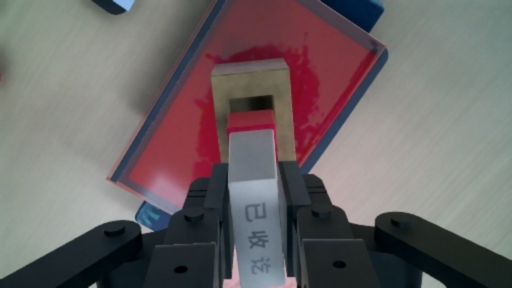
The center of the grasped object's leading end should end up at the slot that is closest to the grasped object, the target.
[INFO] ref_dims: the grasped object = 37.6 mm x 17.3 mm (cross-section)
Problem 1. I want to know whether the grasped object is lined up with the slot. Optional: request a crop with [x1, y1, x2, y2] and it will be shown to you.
[140, 50, 370, 280]
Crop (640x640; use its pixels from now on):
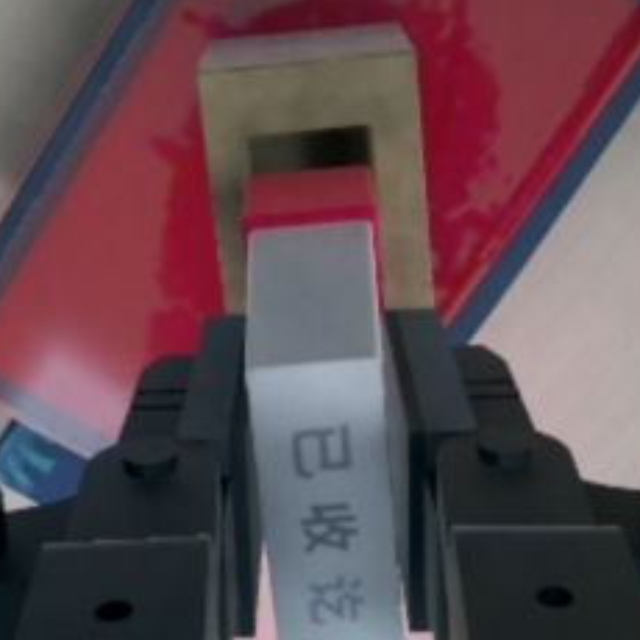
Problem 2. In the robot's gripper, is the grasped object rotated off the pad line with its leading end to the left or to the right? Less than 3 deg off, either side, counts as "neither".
neither
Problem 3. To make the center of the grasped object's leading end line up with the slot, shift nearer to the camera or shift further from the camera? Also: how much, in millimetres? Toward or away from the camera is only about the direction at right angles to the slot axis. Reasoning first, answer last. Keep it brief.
Leading end at (319, 292), slot at (317, 262)
Gap along the axis ≈ 1.7 mm
Pushed straight in, it lands at (319, 289)
Its miss has a component of 26.9 px further from the camera
Scale that way ≈ 6.46 px/mm
Offset = 26.9 / 6.46 = 4.2 mm
=> Nearer, 4.2 mm
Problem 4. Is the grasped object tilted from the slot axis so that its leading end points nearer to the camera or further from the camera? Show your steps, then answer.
Leading end at (319, 292)
50 mm back along its center line: (325, 451)
If it were straight, that would be at (327, 439)
The difference has a component of 12.8 px further from the camera
At about 8.34 px/mm, that's 12.8 / 8.34 = 1.5 mm
Its back end leans asin(1.5 / 50) = 2° that way, so its leading end points nearer to the camera
=> Nearer
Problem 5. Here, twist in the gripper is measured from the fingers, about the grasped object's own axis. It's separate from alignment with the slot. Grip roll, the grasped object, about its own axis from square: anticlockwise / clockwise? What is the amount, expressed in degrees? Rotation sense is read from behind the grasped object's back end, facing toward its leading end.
Anticlockwise, 4 deg
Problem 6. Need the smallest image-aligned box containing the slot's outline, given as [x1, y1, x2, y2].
[237, 124, 393, 392]
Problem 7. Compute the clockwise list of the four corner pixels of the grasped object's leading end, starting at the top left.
(246, 174), (368, 163), (387, 403), (273, 413)
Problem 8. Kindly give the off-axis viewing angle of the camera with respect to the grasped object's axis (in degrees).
20 deg
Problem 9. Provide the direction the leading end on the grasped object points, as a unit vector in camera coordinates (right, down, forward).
[-0.02, -0.33, 0.95]
